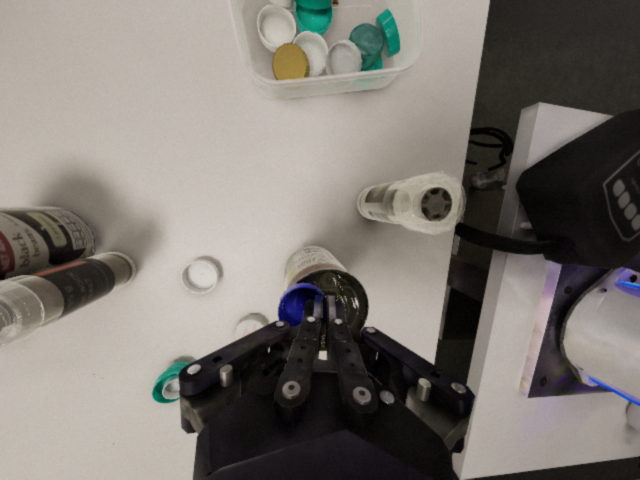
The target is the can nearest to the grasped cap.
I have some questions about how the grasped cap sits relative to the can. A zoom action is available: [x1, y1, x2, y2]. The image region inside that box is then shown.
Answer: [180, 180, 430, 430]
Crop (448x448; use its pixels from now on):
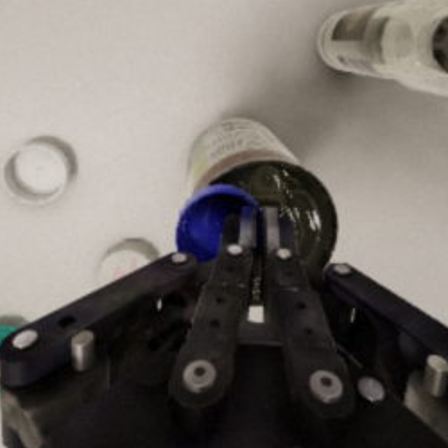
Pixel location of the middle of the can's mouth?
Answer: (263, 235)
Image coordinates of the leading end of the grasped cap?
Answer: (219, 223)
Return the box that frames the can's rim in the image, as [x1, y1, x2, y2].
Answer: [185, 161, 336, 304]
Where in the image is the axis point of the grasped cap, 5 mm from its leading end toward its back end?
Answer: (220, 228)
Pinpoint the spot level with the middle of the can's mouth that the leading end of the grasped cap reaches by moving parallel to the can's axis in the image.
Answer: (219, 221)
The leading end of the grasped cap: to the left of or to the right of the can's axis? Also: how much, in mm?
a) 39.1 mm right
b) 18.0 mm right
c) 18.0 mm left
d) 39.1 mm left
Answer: c
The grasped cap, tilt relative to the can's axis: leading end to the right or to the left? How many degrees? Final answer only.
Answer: 0°
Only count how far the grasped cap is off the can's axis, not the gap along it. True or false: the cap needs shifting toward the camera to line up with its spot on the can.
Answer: False
